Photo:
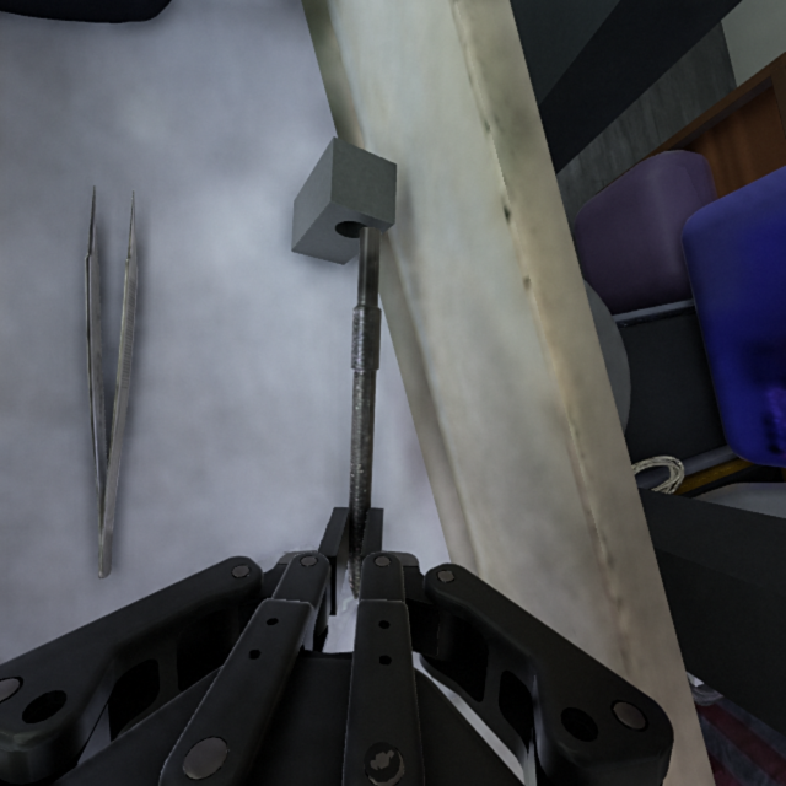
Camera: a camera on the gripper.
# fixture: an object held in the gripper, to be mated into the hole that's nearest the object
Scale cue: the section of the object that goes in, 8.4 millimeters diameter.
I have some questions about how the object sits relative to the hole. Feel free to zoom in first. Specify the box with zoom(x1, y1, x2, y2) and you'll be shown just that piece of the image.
zoom(310, 170, 440, 300)
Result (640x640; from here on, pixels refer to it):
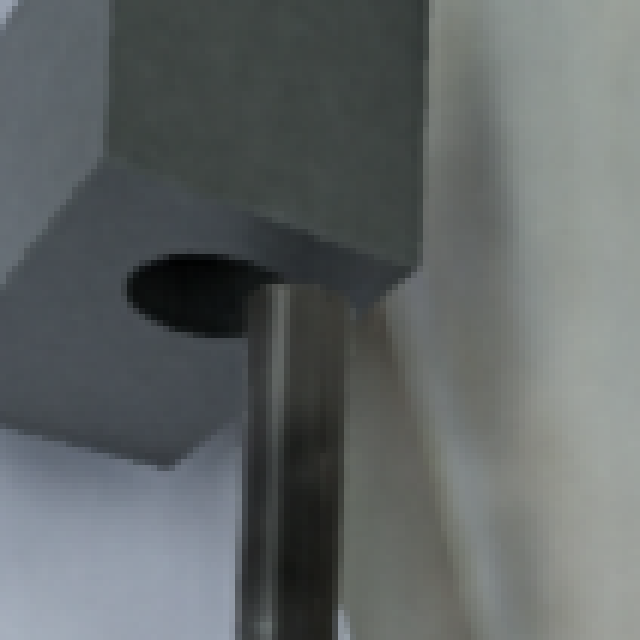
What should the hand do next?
Tilt the object's rear end 8 degrees closer to the camera, pivoting on its leading end. Shift the object 7.1 mm left and 6.3 mm farther from the camera. Then slide it straight in.
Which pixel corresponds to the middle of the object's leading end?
(299, 301)
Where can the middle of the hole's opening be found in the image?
(210, 297)
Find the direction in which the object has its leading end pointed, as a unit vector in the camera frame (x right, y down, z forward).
[0.05, -1.00, -0.08]
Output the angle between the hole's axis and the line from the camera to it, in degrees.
63
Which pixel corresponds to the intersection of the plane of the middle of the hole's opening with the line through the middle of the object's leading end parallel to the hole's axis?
(301, 265)
